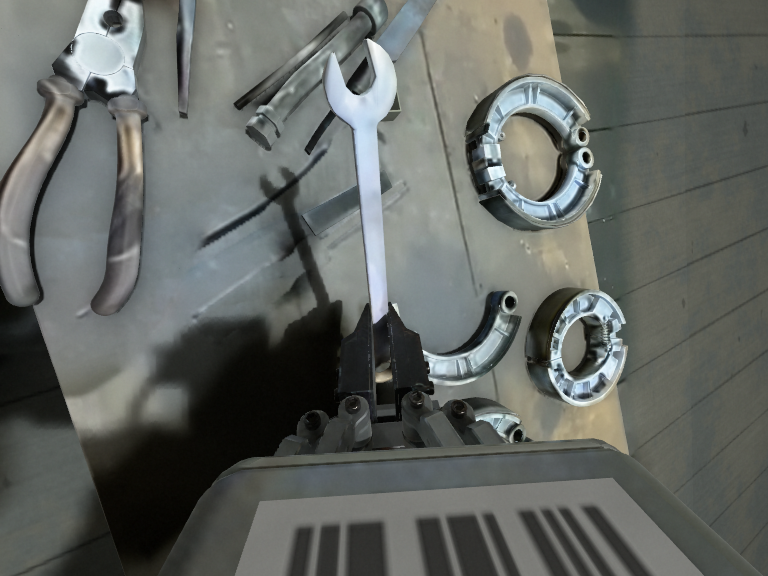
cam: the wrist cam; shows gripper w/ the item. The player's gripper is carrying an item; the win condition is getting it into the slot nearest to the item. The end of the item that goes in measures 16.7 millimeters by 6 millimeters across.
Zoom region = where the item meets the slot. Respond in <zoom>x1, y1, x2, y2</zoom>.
<zoom>290, 250, 470, 430</zoom>
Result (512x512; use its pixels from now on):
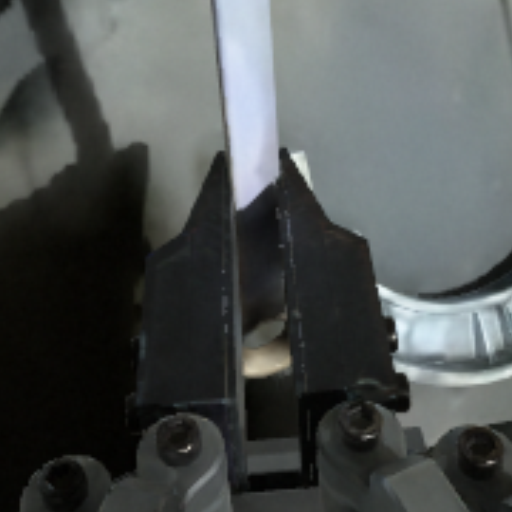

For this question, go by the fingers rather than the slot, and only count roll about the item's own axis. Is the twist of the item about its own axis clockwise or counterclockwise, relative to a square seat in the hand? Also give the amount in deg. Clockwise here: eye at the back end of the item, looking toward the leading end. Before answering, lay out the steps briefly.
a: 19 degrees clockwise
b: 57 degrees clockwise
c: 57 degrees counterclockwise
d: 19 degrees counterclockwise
Across its leading end, its midline runs from (242, 372) to (290, 356)
Square in the fingers, that would run from (240, 366) to (292, 362)
So it's rolled about 19° counterclockwise
Answer: d

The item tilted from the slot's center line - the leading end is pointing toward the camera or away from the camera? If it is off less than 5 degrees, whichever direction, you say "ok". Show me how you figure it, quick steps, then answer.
If it were straight, the item would be seen about 50° from end-on
It's seen about 41° from end-on
Its back end leans 50 - 41 = 9° toward the camera, so its leading end points away from the camera
Answer: Away

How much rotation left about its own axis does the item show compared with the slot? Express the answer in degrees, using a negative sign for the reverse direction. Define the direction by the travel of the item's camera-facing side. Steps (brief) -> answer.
Across its leading end, its midline runs from (242, 372) to (290, 356)
Matched to the slot, that would run from (240, 366) to (292, 362)
So it's rolled about 18° right
Answer: -18
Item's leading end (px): (266, 364)
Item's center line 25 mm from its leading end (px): (259, 268)
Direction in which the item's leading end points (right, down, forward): [0.05, 0.84, 0.54]
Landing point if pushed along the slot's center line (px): (274, 466)
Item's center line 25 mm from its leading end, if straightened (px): (257, 255)
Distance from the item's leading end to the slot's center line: 1.6 mm
